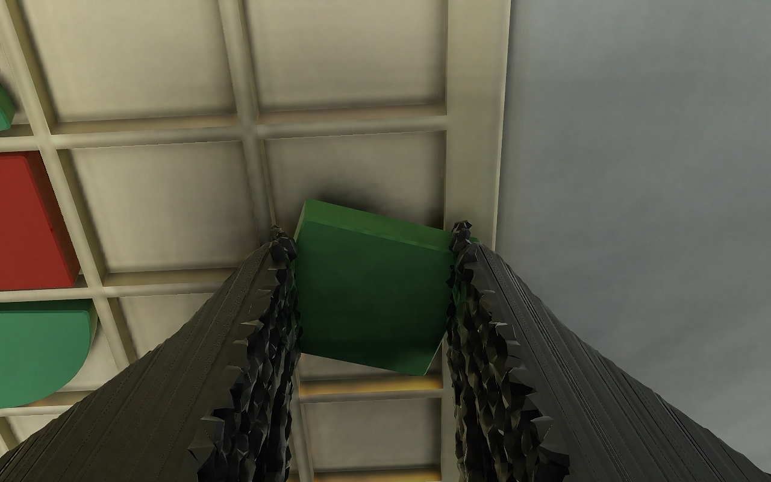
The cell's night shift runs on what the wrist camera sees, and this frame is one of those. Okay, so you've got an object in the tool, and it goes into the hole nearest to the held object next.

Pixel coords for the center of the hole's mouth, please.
x=357, y=209

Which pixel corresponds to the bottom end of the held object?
x=369, y=282

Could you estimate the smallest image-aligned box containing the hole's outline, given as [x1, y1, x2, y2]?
[256, 129, 447, 279]

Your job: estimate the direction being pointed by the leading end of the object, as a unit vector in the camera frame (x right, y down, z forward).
[-0.02, -0.63, 0.78]

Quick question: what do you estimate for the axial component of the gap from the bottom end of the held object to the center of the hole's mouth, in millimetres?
10 mm

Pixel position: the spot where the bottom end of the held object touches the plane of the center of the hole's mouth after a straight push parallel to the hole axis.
x=369, y=239

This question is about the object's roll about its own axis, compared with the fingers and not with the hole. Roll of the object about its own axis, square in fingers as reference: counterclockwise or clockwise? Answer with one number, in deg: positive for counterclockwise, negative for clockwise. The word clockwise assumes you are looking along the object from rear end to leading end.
-16

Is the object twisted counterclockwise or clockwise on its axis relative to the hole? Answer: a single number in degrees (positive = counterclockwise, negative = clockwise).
-20

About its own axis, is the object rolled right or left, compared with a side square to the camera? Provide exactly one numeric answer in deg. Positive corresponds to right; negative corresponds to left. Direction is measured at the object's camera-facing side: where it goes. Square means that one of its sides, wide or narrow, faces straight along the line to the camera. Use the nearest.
17

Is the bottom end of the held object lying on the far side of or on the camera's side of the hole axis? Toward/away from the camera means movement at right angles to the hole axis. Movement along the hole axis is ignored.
far side
